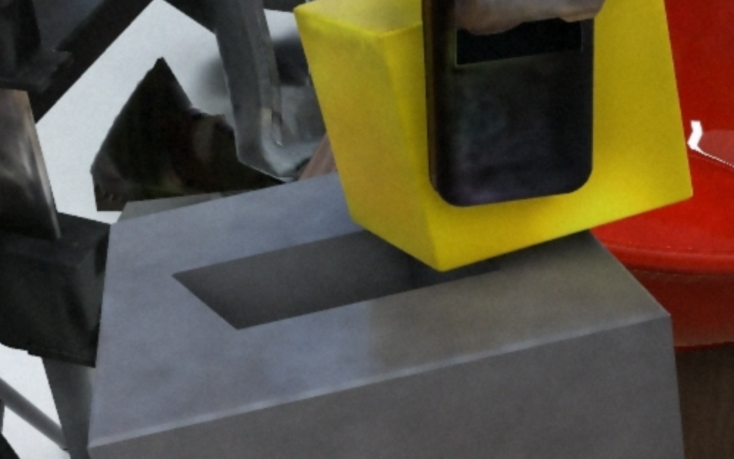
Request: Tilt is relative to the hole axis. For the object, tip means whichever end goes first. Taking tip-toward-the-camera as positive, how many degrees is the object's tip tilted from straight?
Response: -5 degrees
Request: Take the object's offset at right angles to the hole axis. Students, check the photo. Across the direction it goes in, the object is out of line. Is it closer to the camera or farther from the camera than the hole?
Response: Farther
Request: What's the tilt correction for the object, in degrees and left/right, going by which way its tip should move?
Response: 4° left
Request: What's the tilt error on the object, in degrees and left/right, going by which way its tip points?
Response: 4° right
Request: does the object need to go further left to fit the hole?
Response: yes
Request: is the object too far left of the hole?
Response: no
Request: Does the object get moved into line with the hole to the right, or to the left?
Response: left
